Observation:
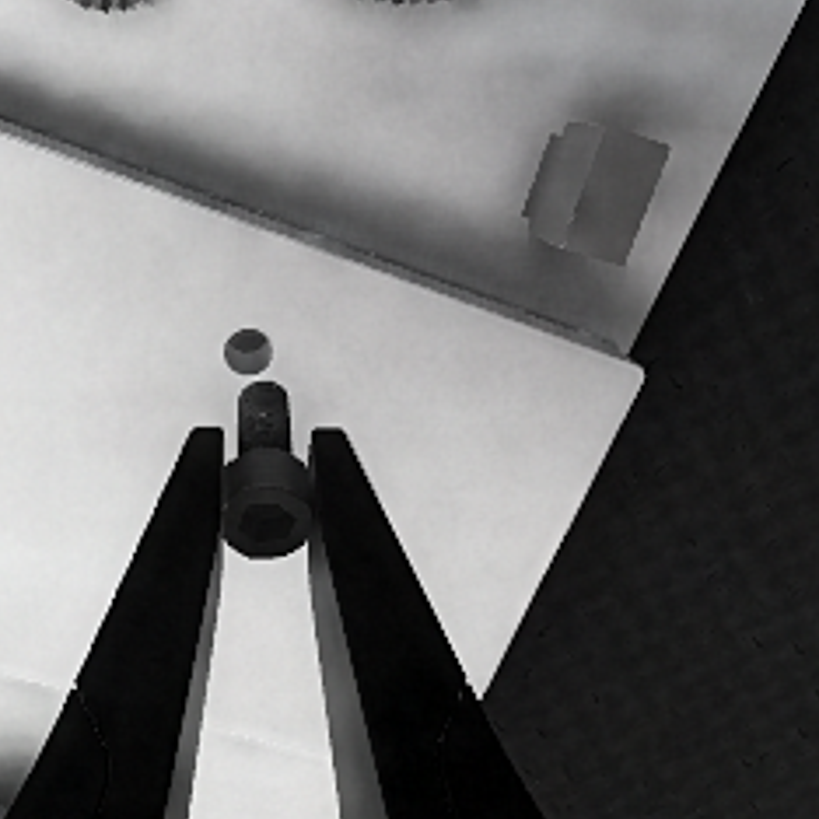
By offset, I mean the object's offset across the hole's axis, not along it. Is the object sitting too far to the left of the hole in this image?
No
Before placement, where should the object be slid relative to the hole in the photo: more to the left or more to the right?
It should be slid more to the left.
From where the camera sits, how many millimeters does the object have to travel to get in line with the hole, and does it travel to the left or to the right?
1.7 mm, to the left
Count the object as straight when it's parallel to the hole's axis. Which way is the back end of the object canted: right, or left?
It's canted left.
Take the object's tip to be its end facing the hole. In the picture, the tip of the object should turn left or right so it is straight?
left
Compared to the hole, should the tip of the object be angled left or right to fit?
Left.
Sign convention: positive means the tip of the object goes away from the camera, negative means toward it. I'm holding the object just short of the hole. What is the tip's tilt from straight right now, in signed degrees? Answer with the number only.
-12
